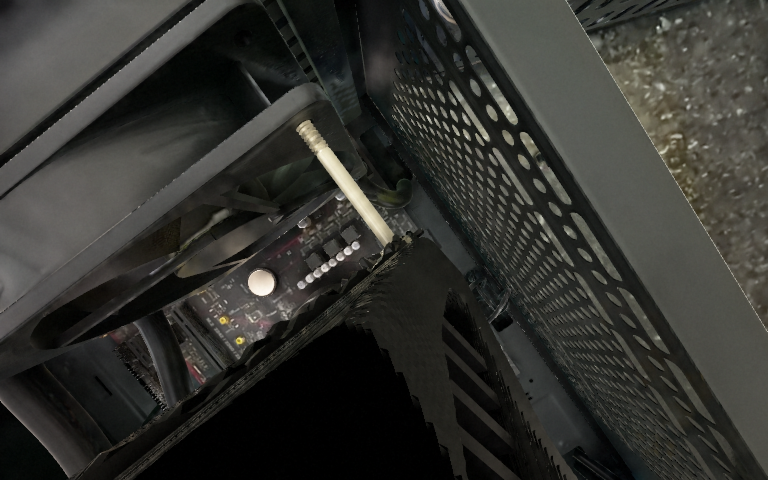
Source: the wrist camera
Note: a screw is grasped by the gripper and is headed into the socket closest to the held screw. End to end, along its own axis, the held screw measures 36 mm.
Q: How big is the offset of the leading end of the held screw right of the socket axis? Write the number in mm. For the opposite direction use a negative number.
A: -0.3
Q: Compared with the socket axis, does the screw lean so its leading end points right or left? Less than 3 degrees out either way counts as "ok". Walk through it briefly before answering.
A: Leading end at (301, 123)
20 mm back along its center line: (363, 205)
If it were straight, that would be at (362, 206)
The difference has a component of 1.2 px right
At about 4.91 px/mm, that's 1.2 / 4.91 = 0.2 mm
Its rear end leans asin(0.2 / 20) = 1° that way, so its leading end points left
Answer: ok
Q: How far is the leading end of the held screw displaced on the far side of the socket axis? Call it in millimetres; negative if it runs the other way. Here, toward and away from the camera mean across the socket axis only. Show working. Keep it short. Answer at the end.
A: Leading end at (301, 123), socket at (305, 125)
Gap along the axis ≈ 0.4 mm
Pushed straight in, it lands at (300, 122)
Its miss has a component of 5.5 px closer to the camera
Scale that way ≈ 1.89 px/mm
Offset = 5.5 / 1.89 = 2.9 mm
Answer: -2.9
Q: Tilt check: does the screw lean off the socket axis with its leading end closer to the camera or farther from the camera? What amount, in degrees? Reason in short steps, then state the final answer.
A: If it were straight, the screw would be seen about 70° from end-on
It's seen about 70° from end-on
Its rear end leans 70 - 70 = 0°
Answer: 0 degrees
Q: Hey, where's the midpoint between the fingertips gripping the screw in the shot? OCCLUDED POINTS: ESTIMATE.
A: (422, 265)
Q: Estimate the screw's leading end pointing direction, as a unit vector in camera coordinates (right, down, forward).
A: [-0.60, -0.80, -0.10]
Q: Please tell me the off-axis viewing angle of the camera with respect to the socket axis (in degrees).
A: 70
